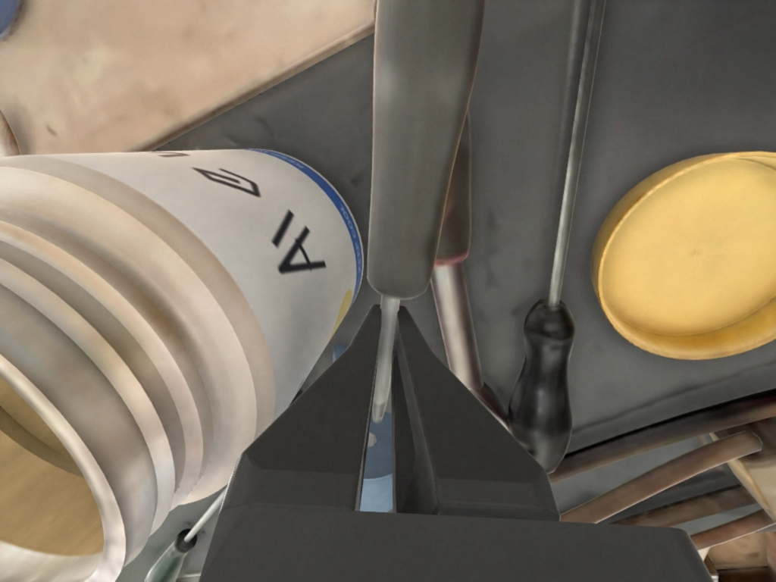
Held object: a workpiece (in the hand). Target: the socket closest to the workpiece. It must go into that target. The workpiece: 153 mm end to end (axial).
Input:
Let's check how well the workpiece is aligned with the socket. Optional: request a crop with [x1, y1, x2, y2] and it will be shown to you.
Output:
[310, 360, 430, 480]
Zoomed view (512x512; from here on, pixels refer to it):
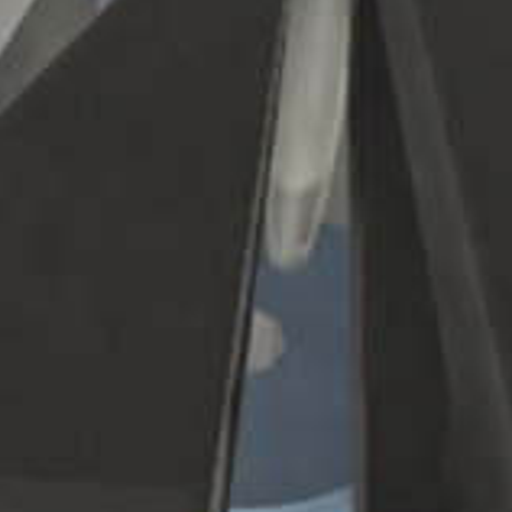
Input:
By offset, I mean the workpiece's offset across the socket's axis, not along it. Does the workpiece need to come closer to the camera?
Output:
Yes.
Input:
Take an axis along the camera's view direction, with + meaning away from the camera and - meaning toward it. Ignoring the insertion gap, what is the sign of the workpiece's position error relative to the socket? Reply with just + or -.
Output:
+
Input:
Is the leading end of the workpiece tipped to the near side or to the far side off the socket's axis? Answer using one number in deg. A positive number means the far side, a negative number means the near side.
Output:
+7
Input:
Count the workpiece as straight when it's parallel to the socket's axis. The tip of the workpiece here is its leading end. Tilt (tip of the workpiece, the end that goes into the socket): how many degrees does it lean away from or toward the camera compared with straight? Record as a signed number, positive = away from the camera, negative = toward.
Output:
7°
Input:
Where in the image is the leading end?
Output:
[287, 258]
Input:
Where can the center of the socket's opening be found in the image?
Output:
[242, 339]
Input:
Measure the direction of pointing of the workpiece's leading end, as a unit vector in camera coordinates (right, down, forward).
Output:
[-0.09, 0.86, 0.50]
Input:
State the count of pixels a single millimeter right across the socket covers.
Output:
10.1
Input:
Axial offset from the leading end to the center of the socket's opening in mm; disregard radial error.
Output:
9.1 mm
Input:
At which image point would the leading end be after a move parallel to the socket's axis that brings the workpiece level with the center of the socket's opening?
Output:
[280, 329]
